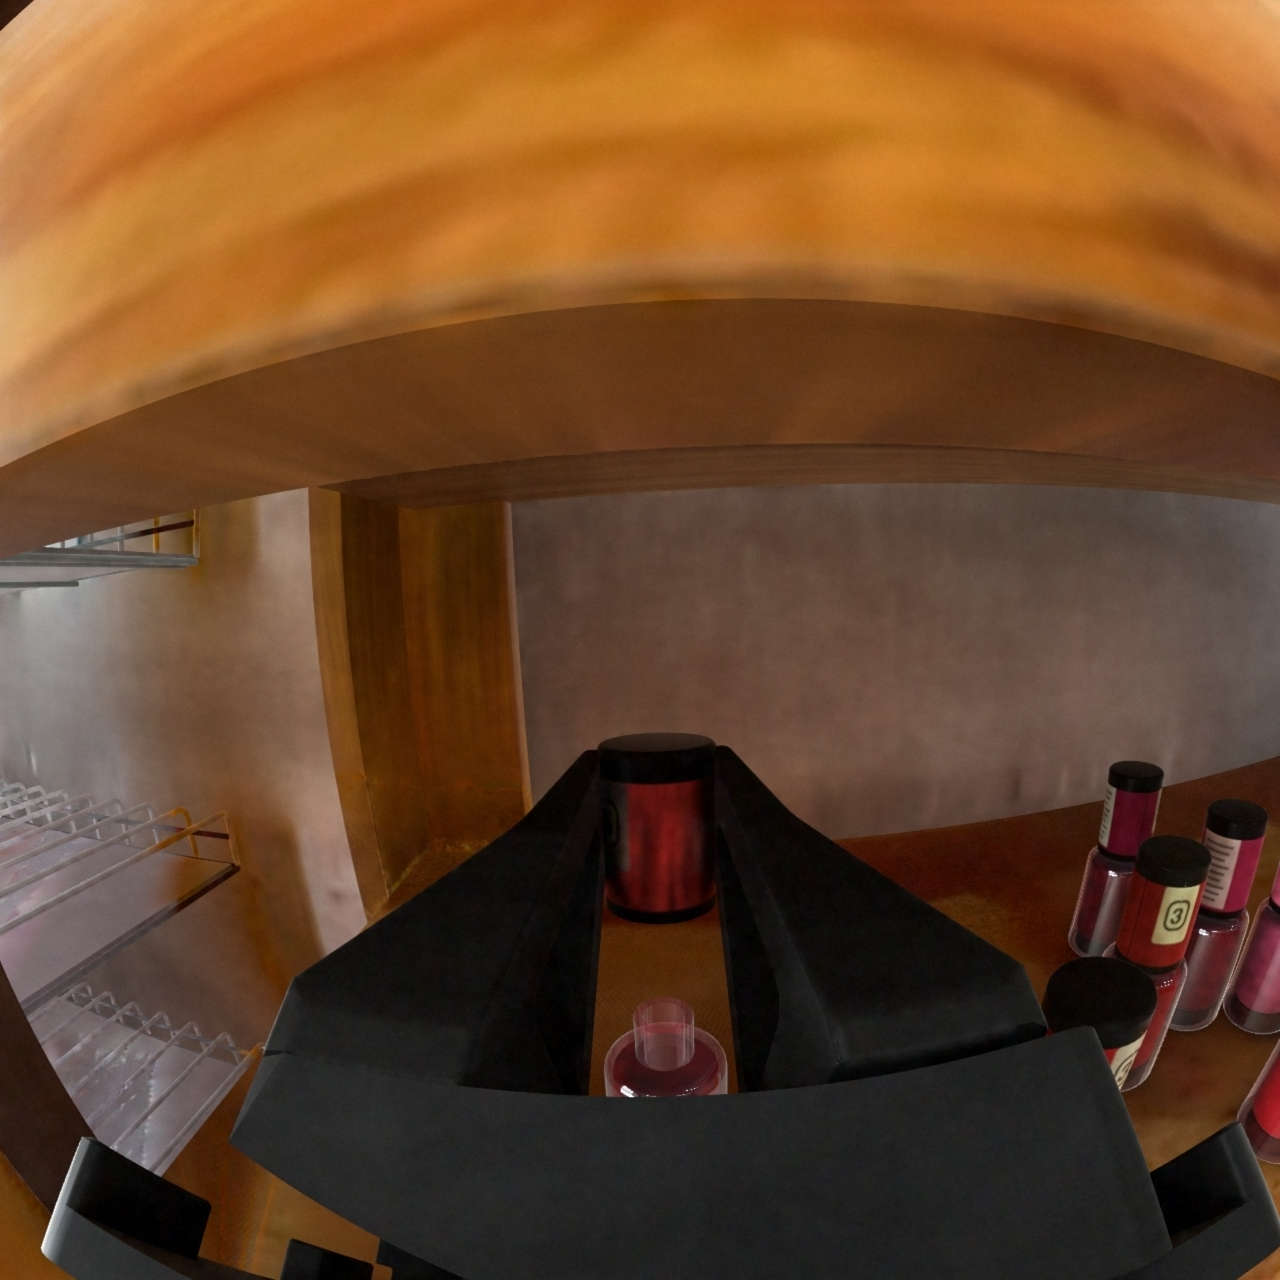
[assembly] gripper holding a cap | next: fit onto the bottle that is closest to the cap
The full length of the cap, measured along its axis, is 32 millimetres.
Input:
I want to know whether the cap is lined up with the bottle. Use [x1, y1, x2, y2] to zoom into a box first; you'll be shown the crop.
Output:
[410, 620, 920, 1130]
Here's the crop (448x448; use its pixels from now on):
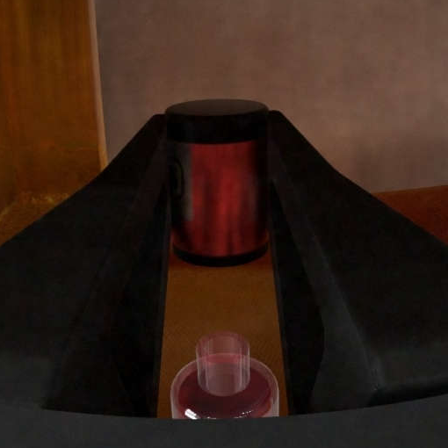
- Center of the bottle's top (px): [222, 347]
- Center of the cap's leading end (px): [220, 245]
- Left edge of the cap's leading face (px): [171, 246]
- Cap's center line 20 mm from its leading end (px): [218, 160]
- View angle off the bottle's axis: 50°
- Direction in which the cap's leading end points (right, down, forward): [0.03, 1.00, 0.01]
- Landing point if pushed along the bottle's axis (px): [224, 347]
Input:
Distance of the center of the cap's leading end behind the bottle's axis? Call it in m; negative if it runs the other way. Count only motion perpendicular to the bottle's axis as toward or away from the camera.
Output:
-0.0003
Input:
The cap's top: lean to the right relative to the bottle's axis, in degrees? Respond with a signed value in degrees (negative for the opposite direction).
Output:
+1
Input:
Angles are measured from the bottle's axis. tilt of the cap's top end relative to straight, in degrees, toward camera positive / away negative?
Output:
-5°
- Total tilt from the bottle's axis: 5°
